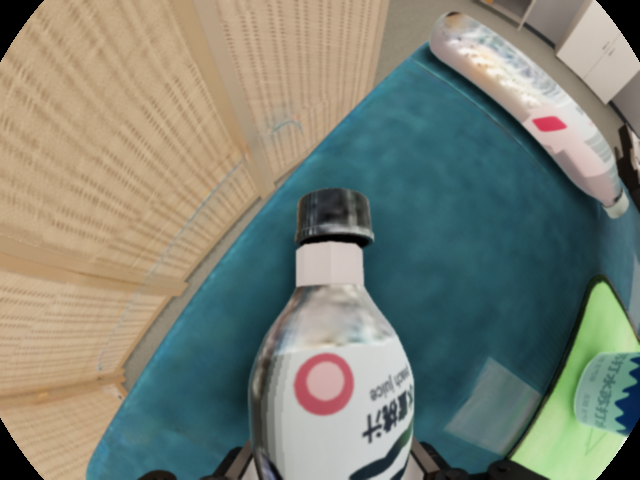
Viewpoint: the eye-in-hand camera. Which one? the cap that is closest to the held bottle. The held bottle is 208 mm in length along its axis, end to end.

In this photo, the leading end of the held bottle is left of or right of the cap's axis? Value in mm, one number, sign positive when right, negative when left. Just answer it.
-2

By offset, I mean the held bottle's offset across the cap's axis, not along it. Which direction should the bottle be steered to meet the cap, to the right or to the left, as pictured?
It should be steered to the right.

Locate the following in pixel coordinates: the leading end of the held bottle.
(329, 250)

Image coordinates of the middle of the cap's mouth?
(334, 243)

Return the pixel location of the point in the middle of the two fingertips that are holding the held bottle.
(331, 458)

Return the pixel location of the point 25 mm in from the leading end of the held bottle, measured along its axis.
(330, 309)

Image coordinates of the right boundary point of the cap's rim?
(369, 242)

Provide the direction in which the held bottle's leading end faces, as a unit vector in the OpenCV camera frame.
[-0.01, -0.96, 0.27]

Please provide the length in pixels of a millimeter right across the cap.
2.4

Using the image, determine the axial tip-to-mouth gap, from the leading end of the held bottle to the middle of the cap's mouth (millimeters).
2

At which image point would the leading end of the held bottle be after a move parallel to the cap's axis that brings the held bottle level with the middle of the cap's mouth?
(329, 244)
